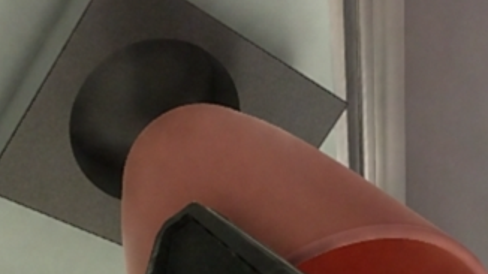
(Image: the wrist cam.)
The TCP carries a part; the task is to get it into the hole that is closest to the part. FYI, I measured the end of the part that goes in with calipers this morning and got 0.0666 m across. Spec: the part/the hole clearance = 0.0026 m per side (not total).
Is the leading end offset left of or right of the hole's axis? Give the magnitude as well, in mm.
Right, 8.4 mm
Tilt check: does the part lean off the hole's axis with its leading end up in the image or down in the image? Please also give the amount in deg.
Up, 1°
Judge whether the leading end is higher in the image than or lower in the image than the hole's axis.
Lower
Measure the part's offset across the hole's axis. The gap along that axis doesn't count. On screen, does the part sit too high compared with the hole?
No
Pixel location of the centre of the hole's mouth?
(158, 124)
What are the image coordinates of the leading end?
(192, 168)
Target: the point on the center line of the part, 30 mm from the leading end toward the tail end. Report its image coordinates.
(219, 208)
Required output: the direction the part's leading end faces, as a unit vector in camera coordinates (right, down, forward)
[-0.26, -0.30, 0.92]
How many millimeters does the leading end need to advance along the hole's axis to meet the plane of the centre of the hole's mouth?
20.8 mm
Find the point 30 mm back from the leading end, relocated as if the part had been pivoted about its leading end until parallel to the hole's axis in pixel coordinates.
(219, 207)
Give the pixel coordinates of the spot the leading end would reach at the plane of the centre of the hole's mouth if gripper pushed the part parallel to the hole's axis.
(177, 147)
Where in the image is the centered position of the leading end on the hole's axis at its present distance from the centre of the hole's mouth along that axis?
(171, 144)
